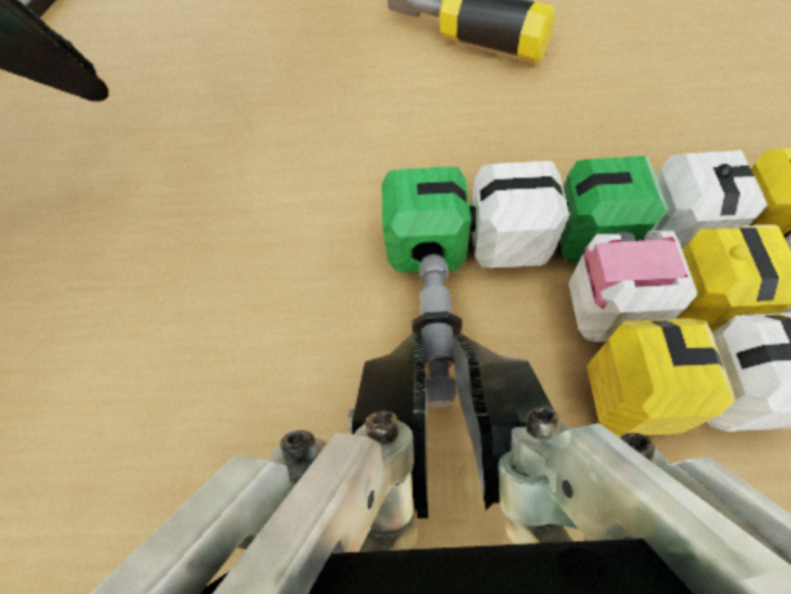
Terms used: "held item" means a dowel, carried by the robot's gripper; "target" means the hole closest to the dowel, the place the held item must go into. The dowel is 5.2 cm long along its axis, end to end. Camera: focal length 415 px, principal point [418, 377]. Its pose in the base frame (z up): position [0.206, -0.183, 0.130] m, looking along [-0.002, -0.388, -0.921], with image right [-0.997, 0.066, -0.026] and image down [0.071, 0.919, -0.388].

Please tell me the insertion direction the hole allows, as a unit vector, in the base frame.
[-0.02, -1.00, 0.03]

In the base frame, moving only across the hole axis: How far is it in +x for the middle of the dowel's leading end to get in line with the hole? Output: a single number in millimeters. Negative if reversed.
2

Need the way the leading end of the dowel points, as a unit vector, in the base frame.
[-0.03, -1.00, 0.01]

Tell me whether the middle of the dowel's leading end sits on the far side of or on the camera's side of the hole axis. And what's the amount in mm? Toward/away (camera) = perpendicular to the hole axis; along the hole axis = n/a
far side, 2 mm

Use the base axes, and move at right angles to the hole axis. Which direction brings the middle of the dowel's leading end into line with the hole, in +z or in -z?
+z

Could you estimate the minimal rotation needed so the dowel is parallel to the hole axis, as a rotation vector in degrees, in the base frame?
[-1, 0, 1]

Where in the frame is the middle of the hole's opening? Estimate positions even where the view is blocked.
[427, 253]

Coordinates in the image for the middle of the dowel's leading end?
[433, 260]

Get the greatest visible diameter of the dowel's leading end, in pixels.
25 px

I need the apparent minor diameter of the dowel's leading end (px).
16 px

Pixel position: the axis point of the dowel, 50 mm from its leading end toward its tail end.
[440, 397]

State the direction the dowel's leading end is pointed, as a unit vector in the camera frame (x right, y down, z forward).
[-0.03, -0.93, 0.38]

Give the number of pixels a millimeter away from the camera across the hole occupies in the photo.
1.9

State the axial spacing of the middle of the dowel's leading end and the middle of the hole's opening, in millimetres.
1 mm

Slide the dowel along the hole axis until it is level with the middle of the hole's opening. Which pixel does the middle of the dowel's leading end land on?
[432, 257]

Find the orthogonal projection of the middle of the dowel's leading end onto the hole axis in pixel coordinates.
[427, 257]
